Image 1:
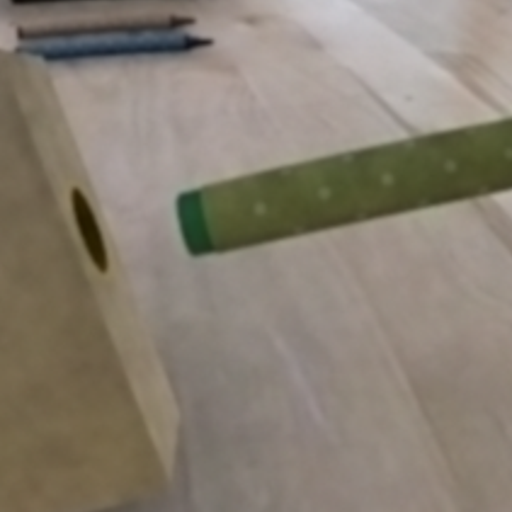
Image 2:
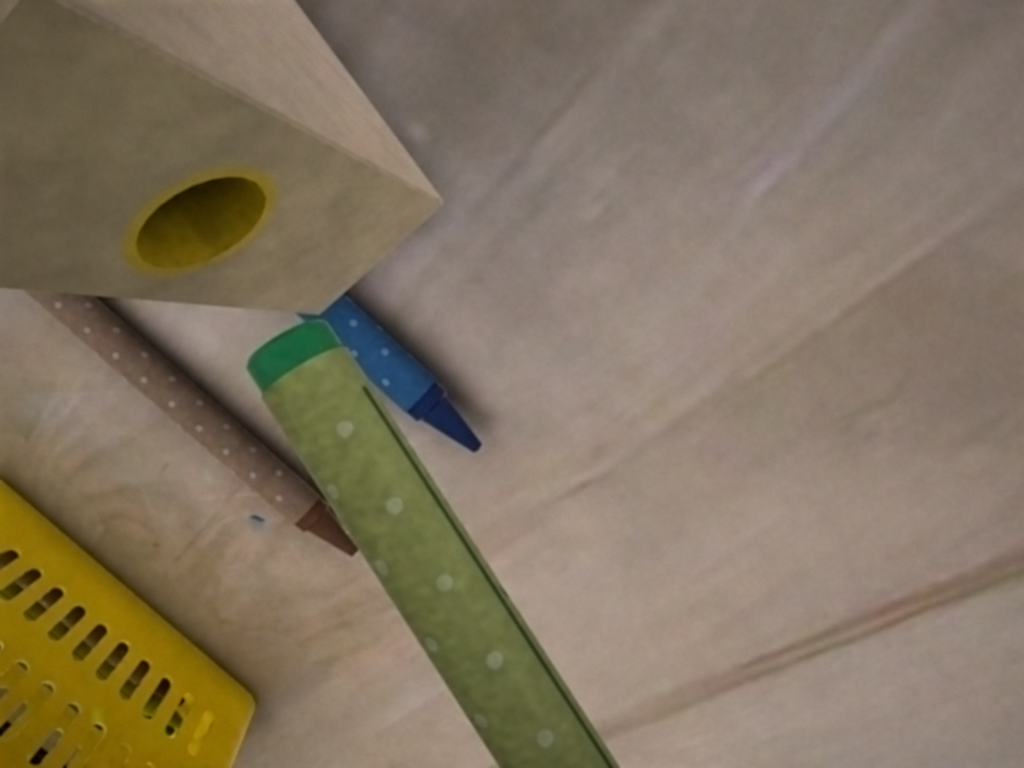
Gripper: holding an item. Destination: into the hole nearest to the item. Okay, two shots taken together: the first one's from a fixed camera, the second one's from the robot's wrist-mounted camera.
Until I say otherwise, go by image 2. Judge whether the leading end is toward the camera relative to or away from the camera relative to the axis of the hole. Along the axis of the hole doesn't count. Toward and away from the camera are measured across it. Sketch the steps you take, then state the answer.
Image 2: leading end at (285, 342), hole at (204, 224)
Image 1: leading end at (184, 226), hole at (90, 230)
Let g be the gap along the axis, d the offset away from image 2's camera, and s the offset to the right in image 2
s ≈ 0.0 mm
In image 2 it looks 10.9 mm out along the axis: 0.87 g + 0.5 d = 10.9
In image 1 it looks 3.1 mm across the axis (down is positive): 0.93 d + 0.36 s = 3.1
Solving: g = 10.6 mm, d = 3.3 mm
Answer: away
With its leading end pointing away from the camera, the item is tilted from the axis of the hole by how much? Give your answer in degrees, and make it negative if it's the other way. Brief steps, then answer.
If it were straight, the item would be seen about 70° from end-on
It's seen about 76° from end-on
Its back end leans 76 - 70 = 6° away from the camera, so its leading end points toward the camera
Answer: -6
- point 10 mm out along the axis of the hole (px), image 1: (170, 201)
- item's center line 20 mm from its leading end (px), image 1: (357, 186)
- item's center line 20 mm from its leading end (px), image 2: (417, 547)
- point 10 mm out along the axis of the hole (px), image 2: (272, 323)
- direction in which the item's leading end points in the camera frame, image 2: [-0.55, -0.84, 0.02]
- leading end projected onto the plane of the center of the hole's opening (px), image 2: (216, 242)
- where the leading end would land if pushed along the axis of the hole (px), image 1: (97, 256)
